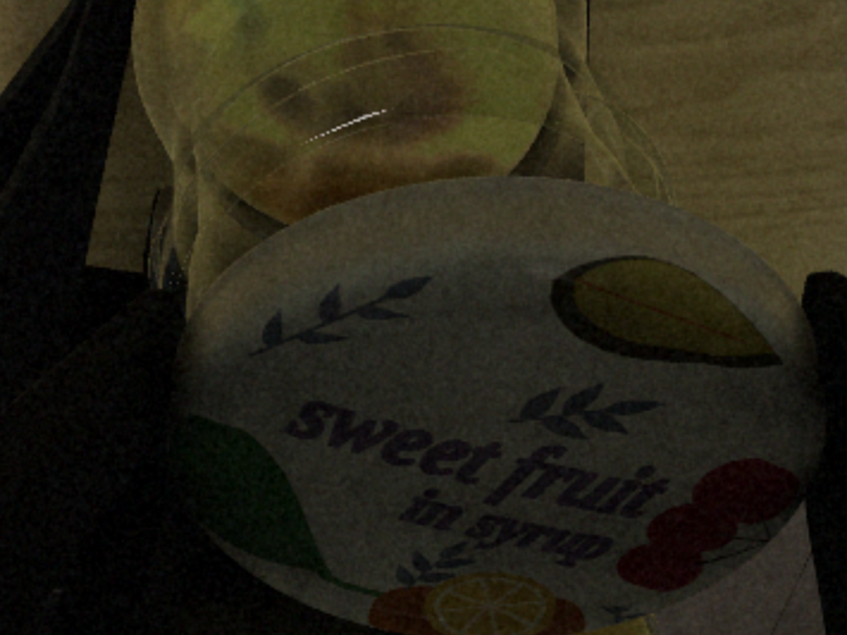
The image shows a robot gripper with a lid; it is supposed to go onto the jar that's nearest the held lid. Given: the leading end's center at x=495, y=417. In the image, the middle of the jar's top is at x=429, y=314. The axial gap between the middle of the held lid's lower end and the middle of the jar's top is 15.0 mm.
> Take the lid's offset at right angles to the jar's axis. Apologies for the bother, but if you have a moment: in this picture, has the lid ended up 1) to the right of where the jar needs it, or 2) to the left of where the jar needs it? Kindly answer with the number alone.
1

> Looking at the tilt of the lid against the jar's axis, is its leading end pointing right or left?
Right
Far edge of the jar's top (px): x=472, y=463
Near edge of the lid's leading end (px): x=438, y=175
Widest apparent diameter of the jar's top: 533 px
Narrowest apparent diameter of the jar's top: 365 px
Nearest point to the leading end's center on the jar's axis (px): x=457, y=426
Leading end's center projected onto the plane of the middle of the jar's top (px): x=464, y=306
